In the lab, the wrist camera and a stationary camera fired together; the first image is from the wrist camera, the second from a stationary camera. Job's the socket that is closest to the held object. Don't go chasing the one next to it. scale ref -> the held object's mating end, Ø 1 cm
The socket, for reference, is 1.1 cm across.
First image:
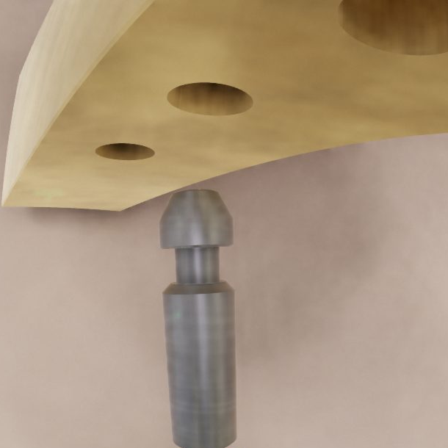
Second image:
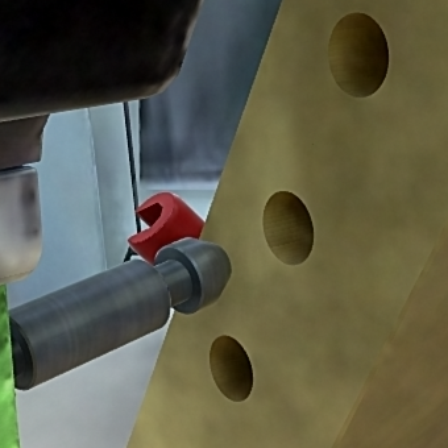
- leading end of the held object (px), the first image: (195, 191)
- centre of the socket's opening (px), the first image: (210, 100)
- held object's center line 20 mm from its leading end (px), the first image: (200, 333)
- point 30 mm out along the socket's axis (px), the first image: (190, 316)
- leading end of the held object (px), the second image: (216, 263)
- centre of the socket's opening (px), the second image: (287, 228)
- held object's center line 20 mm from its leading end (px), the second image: (109, 309)
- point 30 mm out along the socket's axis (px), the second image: (117, 268)
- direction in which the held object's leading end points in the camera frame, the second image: [0.72, -0.30, 0.63]
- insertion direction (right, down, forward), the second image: [0.80, -0.20, 0.57]
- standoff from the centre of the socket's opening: 13 mm
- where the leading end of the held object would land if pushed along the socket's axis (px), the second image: (284, 246)
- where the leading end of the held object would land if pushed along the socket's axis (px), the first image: (203, 107)
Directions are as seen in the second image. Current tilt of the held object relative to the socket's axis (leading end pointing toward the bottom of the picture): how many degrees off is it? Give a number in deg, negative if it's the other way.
-7
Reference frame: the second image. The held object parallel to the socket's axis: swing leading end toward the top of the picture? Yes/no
no
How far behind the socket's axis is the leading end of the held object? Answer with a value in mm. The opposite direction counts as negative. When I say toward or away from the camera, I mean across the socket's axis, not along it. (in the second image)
2
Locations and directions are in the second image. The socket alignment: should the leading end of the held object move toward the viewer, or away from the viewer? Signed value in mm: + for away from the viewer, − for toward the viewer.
-2
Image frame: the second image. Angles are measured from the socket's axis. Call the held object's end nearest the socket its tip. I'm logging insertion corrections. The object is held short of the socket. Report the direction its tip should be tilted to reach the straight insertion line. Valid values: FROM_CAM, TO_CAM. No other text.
TO_CAM
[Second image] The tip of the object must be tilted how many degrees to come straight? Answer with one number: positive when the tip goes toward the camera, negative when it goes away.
+4°
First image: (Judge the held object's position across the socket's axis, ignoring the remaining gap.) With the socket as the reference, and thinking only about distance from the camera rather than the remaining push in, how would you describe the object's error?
Further from the camera than the target
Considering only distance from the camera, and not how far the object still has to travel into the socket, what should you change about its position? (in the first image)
Move it closer to the camera
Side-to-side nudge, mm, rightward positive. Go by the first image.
1 mm
